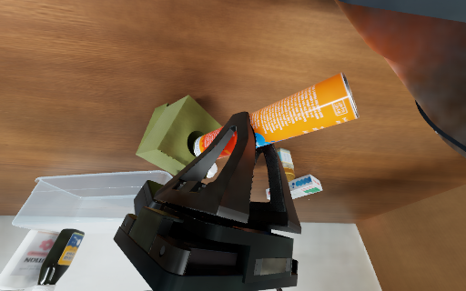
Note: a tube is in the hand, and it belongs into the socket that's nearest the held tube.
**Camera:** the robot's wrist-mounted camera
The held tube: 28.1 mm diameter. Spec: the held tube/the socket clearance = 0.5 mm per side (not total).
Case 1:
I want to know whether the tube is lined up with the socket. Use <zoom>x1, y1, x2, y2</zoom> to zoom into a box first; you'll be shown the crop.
<zoom>160, 70, 310, 220</zoom>
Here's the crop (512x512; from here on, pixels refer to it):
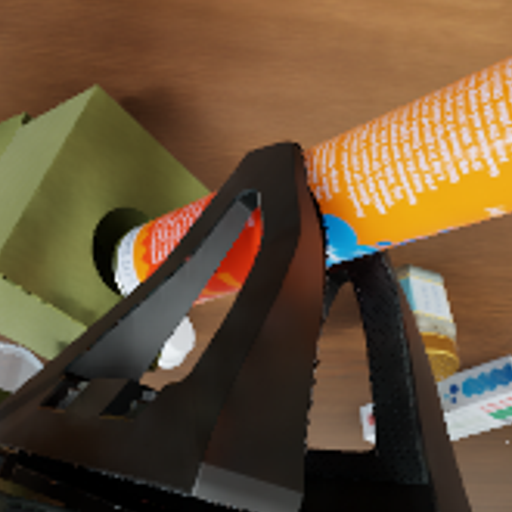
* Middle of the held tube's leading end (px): (150, 270)
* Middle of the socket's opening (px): (131, 252)
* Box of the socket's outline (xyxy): [91, 207, 166, 298]
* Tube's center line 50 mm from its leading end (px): (274, 224)
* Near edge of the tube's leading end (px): (114, 278)
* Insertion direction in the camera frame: [-0.75, 0.12, 0.65]
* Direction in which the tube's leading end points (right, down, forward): [-0.74, 0.25, 0.62]
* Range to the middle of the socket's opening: 18.4 cm
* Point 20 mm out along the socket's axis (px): (173, 243)
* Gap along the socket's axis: 7 mm
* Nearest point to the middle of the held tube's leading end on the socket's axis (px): (145, 249)
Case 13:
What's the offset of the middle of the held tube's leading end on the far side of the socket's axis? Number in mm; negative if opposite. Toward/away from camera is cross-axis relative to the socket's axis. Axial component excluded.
0
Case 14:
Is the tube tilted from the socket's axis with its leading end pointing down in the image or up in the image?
Down
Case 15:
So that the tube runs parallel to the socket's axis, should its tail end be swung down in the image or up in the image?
Down
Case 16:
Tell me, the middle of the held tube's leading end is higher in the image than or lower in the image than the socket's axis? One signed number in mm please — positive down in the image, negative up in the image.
+7
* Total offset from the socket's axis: 7 mm
